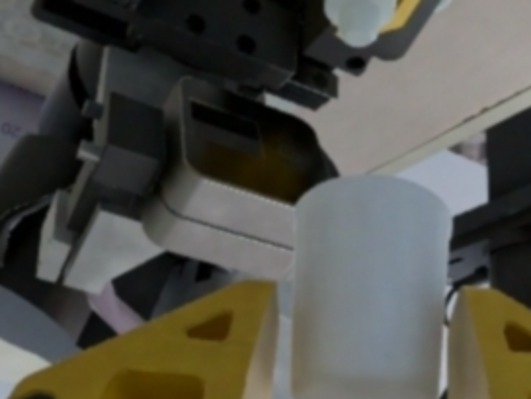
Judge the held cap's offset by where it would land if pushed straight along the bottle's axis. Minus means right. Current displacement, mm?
-3.7 mm
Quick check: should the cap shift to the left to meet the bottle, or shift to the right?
It should shift to the left.
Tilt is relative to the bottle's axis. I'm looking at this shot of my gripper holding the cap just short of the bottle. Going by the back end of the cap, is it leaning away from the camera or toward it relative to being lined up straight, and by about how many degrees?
Toward the camera, 11.6°
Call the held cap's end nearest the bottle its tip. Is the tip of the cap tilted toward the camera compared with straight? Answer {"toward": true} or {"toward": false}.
{"toward": false}
